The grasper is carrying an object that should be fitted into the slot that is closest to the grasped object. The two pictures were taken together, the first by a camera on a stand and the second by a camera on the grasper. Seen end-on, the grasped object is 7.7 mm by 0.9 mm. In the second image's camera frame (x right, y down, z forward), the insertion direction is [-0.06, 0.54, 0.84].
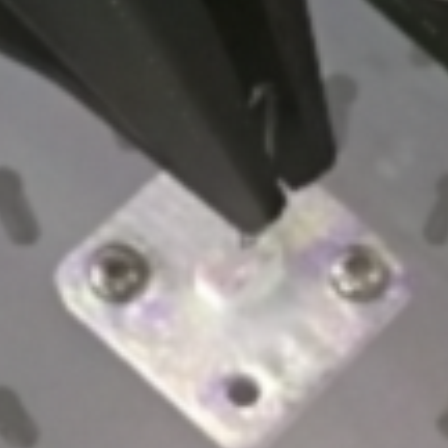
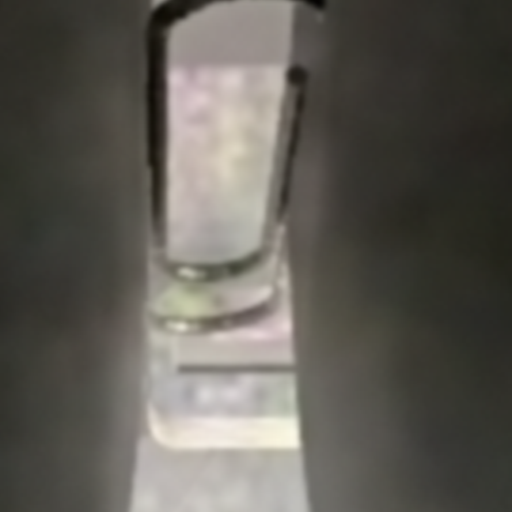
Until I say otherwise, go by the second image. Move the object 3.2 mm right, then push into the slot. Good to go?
No. Turn the object 6 deg clockwise, as seen from its rear end. Then make that move, and guide it straight in.
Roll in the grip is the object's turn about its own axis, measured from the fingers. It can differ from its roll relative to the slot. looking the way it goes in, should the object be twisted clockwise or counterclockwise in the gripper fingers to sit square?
clockwise
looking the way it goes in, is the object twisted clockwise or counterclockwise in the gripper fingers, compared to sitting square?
counterclockwise
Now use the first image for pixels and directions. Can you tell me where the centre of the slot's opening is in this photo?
[238, 257]
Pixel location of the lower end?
[257, 238]
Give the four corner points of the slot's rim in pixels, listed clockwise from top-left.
[209, 274], [256, 229], [268, 239], [220, 285]
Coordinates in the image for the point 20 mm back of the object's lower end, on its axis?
[257, 163]
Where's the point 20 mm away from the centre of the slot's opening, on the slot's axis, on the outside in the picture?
[237, 183]
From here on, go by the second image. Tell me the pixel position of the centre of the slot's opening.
[270, 350]
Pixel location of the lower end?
[208, 328]
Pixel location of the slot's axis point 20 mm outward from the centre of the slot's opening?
[291, 202]
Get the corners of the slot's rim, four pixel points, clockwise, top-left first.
[175, 328], [363, 328], [365, 371], [174, 372]
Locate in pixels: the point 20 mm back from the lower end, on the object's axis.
[220, 169]
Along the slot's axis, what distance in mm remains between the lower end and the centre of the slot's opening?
1.9 mm
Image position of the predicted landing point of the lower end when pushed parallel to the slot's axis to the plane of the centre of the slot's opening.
[208, 339]
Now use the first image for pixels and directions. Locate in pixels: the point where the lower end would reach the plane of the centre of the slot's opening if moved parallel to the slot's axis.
[256, 244]
